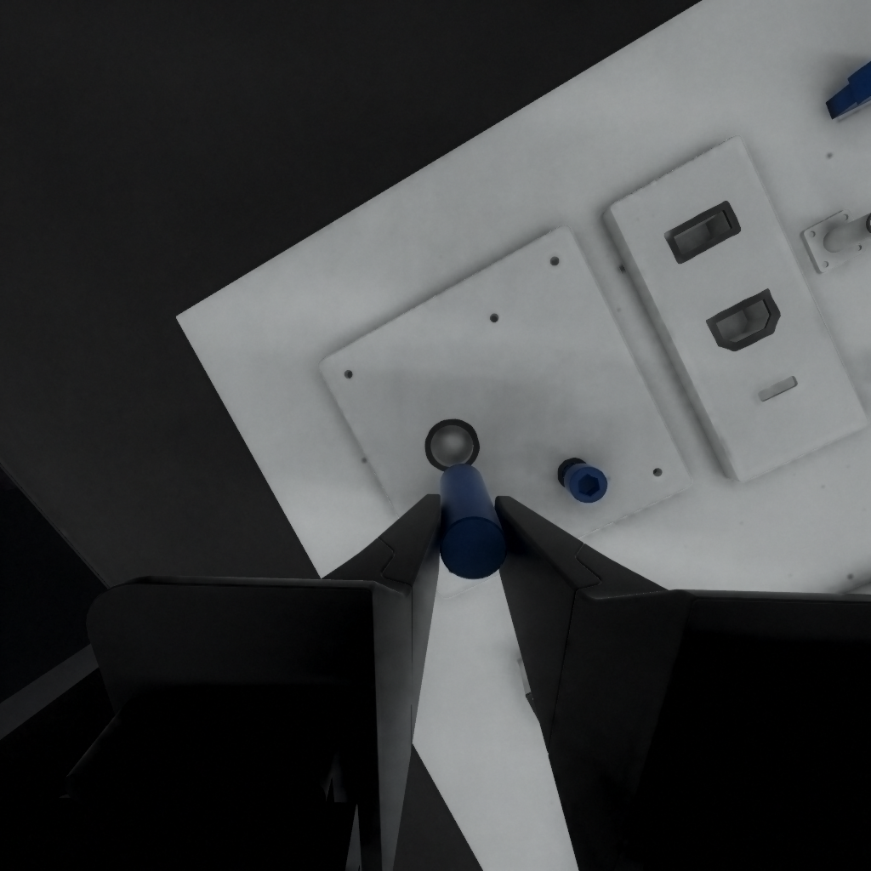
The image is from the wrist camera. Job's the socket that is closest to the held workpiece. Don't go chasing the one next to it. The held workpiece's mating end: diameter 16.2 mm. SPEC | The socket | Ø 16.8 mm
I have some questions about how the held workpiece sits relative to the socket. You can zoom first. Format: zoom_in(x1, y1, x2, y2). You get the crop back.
zoom_in(390, 400, 590, 600)
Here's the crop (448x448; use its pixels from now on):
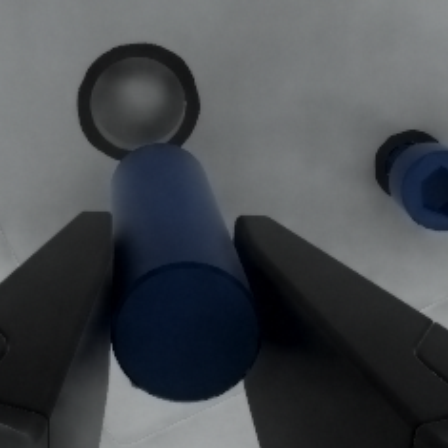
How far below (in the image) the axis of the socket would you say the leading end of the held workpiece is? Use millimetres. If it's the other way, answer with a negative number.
12.3
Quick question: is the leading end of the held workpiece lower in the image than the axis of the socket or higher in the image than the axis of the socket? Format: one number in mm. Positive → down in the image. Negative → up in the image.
12.3
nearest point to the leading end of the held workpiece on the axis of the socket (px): [135, 115]
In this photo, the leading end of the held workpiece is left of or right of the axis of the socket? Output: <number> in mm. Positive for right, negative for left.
3.9
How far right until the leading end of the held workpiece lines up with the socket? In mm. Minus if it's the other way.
-3.9
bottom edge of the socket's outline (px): [137, 152]
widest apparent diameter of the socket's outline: 96 px
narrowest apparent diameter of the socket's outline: 94 px
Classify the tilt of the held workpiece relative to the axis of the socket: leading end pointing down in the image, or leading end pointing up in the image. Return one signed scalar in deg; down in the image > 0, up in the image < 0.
-5
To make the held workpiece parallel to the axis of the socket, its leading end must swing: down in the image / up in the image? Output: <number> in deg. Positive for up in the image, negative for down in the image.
-5
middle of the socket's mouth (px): [137, 104]
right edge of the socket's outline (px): [186, 105]
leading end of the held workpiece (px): [159, 190]
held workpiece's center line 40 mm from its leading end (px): [179, 293]
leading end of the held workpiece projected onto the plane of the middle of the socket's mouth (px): [159, 172]
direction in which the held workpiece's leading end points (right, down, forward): [0.01, -0.18, 0.98]
